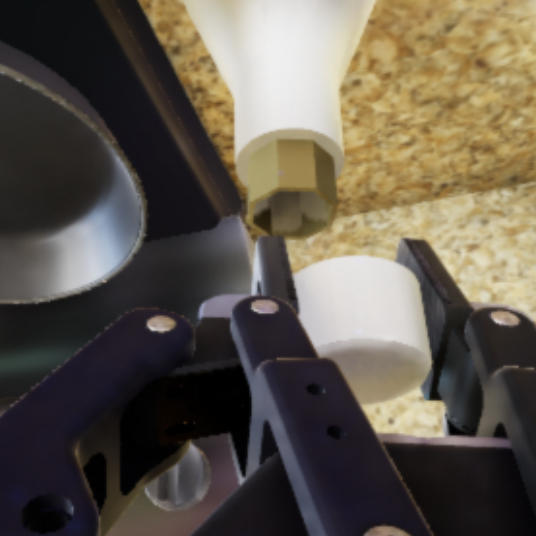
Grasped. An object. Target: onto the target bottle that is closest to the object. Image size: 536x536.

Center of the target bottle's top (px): [291, 214]
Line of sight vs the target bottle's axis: 53°
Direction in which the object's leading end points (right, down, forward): [0.03, -0.80, 0.59]
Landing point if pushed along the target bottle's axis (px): [337, 177]
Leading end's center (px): [348, 297]
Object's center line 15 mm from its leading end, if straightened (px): [354, 359]

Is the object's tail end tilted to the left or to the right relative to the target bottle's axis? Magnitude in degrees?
Right, 1°

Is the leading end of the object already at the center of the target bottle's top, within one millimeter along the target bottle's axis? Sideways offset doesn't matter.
No

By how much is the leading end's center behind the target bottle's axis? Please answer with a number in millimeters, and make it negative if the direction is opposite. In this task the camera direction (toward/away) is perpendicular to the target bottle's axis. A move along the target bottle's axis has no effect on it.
-14.2

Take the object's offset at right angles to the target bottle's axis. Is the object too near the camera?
Yes

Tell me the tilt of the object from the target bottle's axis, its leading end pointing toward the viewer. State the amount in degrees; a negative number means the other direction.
-4

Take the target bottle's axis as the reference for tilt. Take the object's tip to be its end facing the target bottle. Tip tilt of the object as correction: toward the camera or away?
As correction, the tip should be tilted 4° toward the camera.
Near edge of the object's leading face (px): [348, 256]
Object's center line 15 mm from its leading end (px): [355, 356]
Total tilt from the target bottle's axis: 4°
